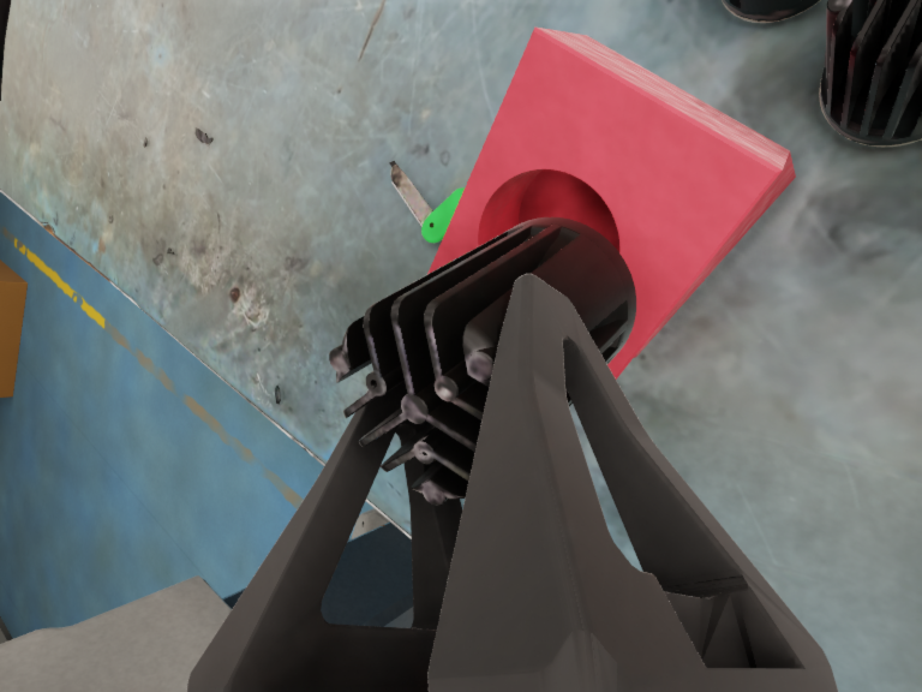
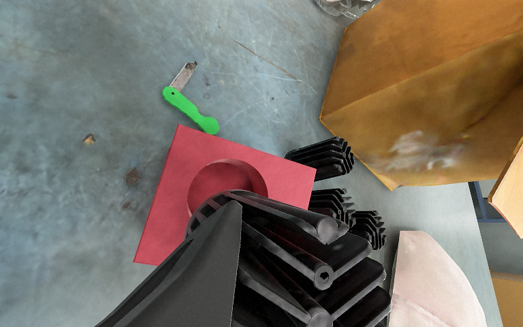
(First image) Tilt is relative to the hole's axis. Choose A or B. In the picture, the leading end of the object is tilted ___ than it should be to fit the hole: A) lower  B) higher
A
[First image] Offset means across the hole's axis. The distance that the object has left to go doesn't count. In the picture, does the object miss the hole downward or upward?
It misses downward in the picture.
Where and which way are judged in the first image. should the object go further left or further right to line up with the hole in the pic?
further left
